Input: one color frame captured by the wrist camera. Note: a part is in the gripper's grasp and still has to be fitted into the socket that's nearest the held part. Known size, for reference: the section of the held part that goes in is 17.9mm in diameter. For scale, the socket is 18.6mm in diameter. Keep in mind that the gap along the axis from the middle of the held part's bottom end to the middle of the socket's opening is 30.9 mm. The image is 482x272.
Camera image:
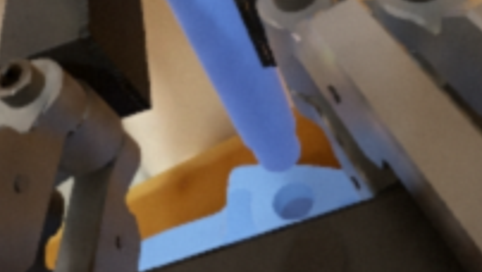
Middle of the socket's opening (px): [293, 200]
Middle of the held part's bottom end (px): [279, 152]
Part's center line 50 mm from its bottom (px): [247, 82]
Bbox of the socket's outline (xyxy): [272, 182, 314, 219]
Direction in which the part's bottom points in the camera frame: [0.26, 0.64, 0.72]
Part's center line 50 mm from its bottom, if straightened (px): [237, 61]
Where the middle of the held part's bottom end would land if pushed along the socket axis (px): [298, 196]
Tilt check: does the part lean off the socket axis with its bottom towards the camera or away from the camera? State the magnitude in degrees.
Away, 12°
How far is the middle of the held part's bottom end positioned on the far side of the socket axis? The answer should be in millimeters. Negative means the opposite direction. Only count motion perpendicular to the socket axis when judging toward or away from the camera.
0.5
